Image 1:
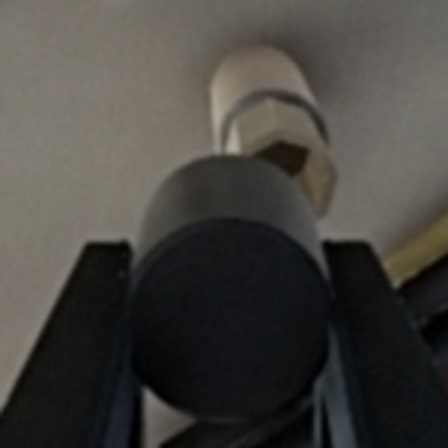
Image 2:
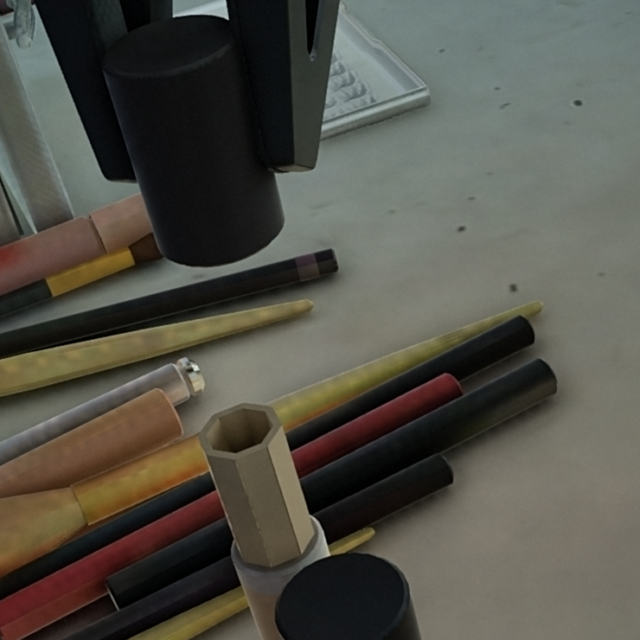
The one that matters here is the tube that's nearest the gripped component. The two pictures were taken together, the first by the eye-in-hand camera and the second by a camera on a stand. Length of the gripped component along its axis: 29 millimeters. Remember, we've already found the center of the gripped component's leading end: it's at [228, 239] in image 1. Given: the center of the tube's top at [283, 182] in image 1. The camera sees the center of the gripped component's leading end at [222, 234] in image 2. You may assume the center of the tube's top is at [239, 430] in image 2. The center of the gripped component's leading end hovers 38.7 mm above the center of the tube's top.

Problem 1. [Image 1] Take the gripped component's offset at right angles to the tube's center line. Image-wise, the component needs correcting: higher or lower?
Lower
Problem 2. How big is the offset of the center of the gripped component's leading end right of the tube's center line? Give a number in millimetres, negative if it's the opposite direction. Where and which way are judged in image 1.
-8.0
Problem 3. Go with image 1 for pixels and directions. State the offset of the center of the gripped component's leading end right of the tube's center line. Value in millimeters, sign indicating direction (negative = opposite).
-8.0
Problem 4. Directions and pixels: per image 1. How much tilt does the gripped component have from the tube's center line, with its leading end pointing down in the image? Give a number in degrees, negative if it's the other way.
0
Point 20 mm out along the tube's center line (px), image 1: [293, 218]
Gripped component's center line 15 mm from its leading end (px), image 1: [228, 279]
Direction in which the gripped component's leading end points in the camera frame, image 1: [0.07, -0.24, 0.97]
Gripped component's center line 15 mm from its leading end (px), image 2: [196, 139]
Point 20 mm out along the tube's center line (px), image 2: [207, 332]
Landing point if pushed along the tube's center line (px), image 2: [283, 436]
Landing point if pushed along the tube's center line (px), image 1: [222, 165]
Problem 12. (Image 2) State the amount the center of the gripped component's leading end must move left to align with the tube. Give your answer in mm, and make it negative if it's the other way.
6.4
